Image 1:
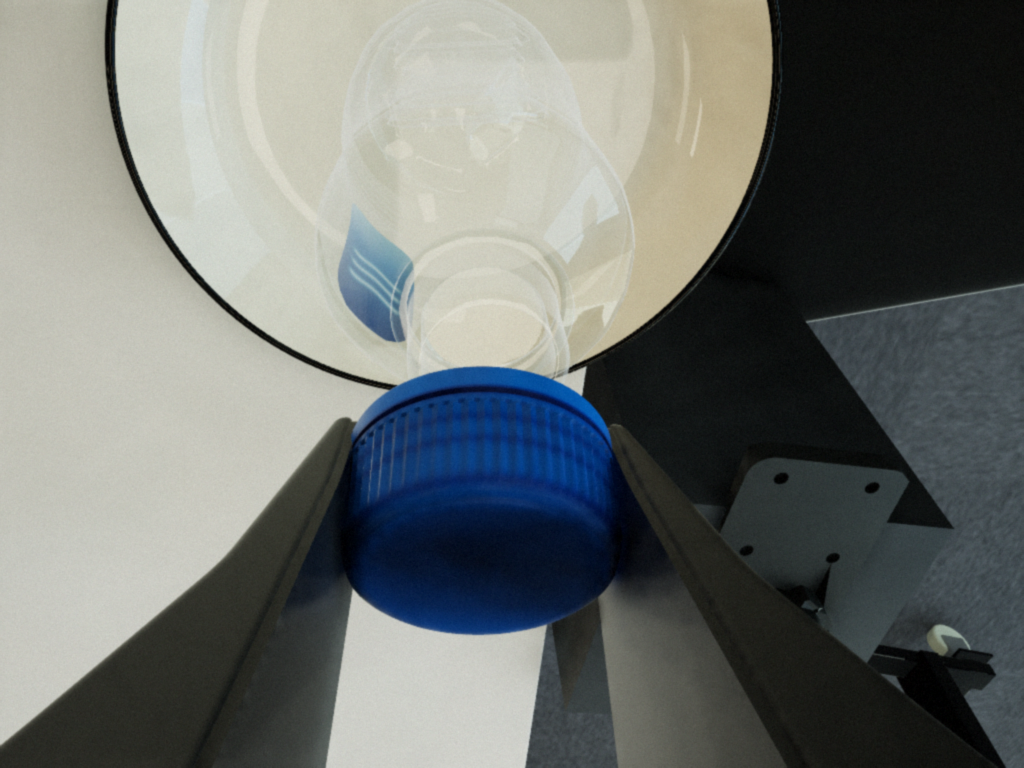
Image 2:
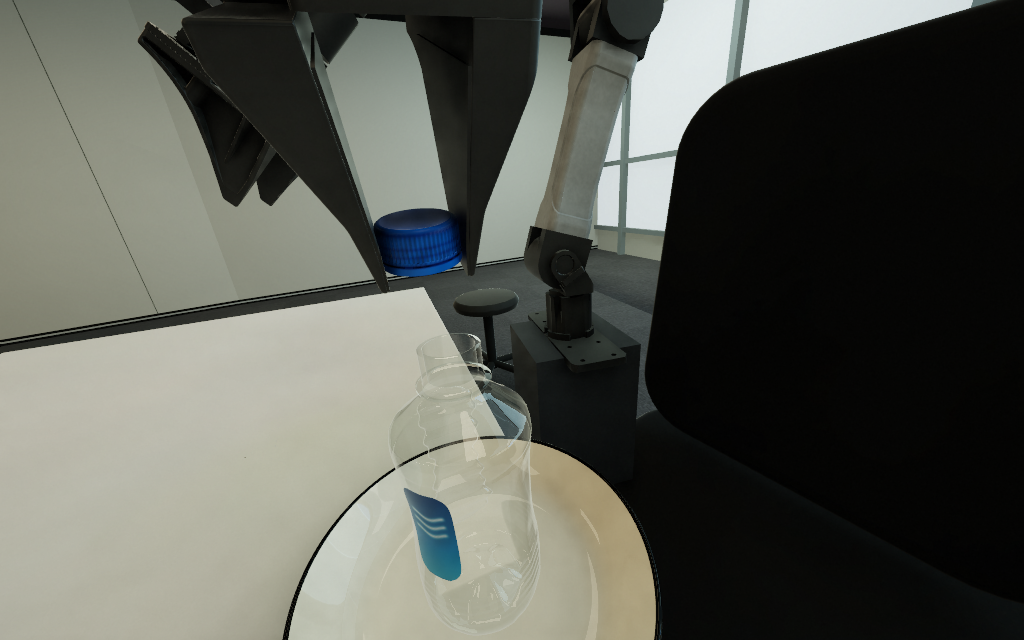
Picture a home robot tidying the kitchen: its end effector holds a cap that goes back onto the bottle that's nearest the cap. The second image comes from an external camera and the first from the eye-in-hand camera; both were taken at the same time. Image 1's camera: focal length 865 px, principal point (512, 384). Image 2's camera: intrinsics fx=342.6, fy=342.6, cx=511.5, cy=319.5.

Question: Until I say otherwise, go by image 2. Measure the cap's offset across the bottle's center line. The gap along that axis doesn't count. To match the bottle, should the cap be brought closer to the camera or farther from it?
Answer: Closer

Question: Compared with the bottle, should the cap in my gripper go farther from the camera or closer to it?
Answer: It should go closer to the camera.

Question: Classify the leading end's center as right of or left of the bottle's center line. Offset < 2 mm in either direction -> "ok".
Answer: Left

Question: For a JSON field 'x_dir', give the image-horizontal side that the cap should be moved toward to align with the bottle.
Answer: right

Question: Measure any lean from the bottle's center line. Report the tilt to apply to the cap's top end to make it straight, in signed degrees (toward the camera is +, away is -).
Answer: -12.8°

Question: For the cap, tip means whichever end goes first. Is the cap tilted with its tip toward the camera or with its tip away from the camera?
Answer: It's tilted 12.8° with its tip away from the camera.
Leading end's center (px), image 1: (480, 455)
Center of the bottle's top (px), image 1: (488, 365)
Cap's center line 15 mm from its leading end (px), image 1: (481, 562)
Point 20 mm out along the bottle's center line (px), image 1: (497, 441)
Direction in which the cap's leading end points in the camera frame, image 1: [-0.03, -0.73, 0.68]
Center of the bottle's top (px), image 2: (448, 344)
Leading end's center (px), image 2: (422, 259)
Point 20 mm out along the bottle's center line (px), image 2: (441, 298)
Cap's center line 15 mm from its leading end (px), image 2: (416, 222)
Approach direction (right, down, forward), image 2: [0.08, 0.93, 0.35]
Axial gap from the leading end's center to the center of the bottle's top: 34.9 mm
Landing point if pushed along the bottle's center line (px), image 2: (435, 338)
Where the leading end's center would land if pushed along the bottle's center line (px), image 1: (468, 314)

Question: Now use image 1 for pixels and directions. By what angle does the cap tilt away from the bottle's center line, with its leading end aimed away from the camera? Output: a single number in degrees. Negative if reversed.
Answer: -12.2
